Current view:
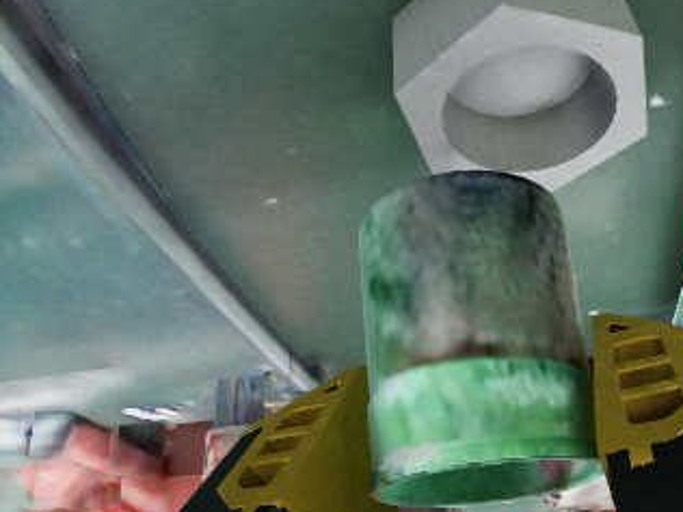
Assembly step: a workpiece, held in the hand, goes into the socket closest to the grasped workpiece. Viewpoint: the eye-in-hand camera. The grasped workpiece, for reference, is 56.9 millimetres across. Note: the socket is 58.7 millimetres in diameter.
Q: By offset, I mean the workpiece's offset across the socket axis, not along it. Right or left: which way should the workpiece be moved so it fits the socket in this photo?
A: right

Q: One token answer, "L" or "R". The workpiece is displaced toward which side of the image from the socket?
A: L

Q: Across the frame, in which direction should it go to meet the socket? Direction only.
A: right

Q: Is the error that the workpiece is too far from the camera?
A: No

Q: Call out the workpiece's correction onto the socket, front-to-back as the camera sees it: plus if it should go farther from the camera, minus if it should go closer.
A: +6.2 mm

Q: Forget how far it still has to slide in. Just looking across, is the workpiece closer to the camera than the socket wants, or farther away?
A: closer

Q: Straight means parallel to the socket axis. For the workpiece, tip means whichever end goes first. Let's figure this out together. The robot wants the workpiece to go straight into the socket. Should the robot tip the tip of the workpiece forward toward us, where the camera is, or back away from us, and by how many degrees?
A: Back away from us, 2 degrees.
